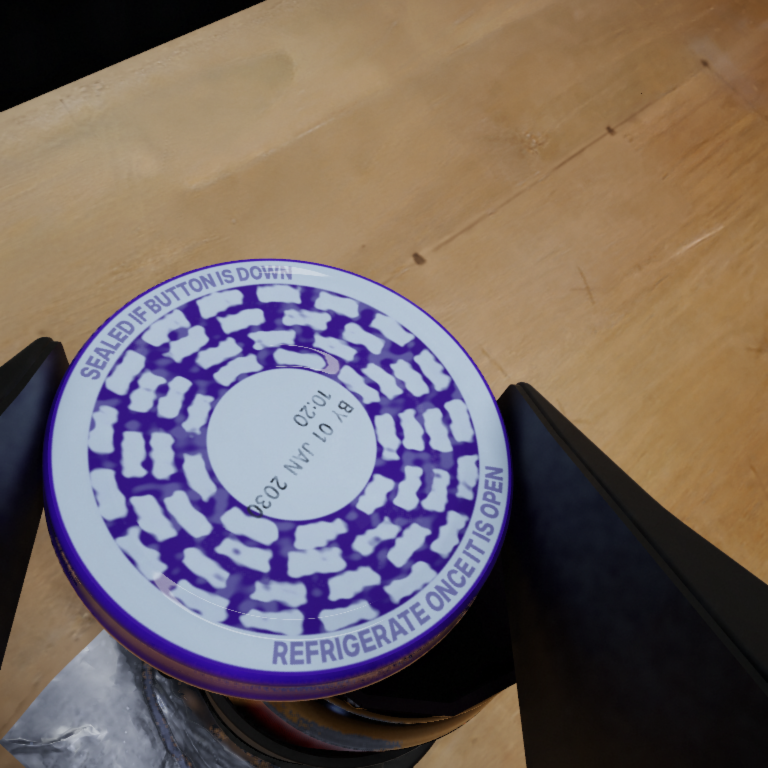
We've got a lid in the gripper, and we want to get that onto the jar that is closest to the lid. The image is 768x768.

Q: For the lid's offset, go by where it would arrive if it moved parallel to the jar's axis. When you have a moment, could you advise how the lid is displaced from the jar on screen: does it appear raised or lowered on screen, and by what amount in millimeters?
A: Raised, 4 mm

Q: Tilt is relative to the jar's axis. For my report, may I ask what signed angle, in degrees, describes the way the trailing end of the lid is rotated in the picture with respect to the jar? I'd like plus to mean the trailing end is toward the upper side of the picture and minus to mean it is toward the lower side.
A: +7°

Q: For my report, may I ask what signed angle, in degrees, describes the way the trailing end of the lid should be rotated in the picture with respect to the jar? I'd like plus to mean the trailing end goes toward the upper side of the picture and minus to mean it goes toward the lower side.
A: -7°

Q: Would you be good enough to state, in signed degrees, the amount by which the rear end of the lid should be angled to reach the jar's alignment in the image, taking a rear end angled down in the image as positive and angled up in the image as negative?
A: +7°

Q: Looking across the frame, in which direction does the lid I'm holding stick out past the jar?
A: To the left.

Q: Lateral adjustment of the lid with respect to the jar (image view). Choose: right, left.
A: Right
